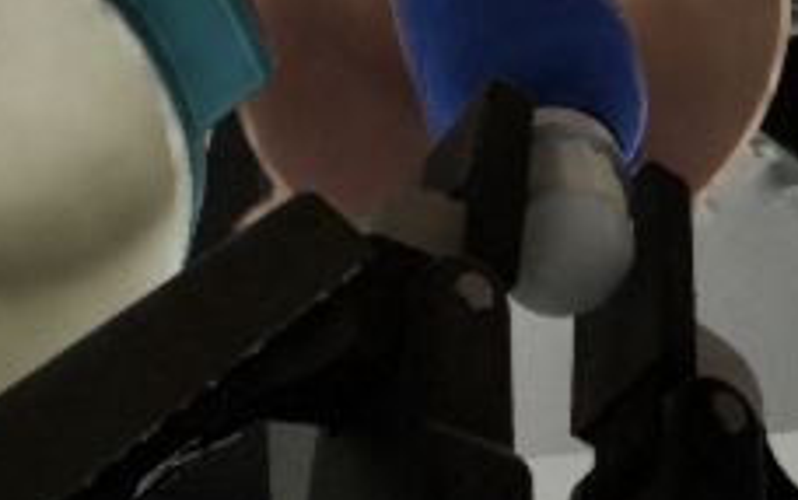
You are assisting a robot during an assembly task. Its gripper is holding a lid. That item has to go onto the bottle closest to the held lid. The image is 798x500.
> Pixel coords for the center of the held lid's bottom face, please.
[547, 180]
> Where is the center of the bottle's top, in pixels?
[565, 159]
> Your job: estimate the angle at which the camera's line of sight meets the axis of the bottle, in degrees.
30 degrees
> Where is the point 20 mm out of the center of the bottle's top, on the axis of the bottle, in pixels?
[593, 225]
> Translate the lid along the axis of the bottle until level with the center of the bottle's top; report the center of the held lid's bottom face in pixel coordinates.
[542, 166]
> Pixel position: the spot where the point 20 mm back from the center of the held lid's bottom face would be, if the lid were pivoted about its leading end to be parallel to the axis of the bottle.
[574, 250]
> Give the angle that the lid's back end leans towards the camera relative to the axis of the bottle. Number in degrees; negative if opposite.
6
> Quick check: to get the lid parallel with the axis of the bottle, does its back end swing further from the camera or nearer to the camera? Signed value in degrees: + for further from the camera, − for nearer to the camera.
6
